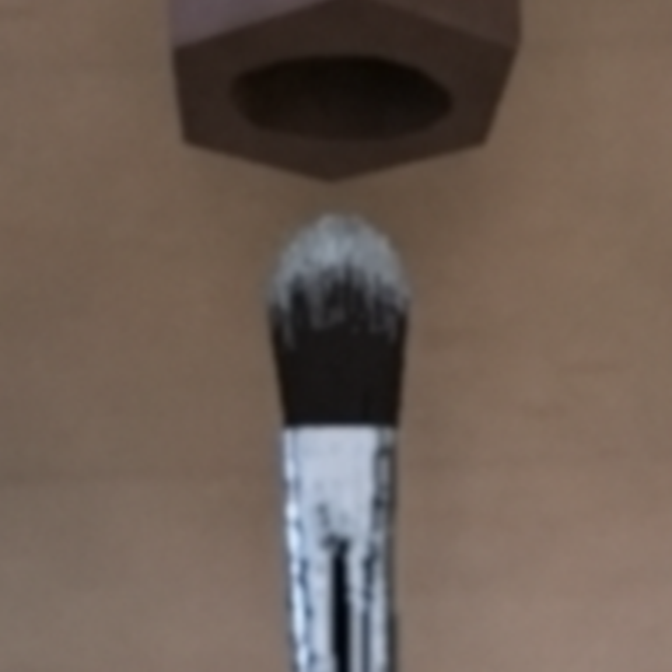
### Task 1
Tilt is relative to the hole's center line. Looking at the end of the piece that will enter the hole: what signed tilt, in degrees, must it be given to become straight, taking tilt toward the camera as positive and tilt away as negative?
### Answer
-8°
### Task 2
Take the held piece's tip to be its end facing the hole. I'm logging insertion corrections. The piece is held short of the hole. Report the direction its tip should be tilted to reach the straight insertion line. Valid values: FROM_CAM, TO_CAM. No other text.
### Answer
FROM_CAM
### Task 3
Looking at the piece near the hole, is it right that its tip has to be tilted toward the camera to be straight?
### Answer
No
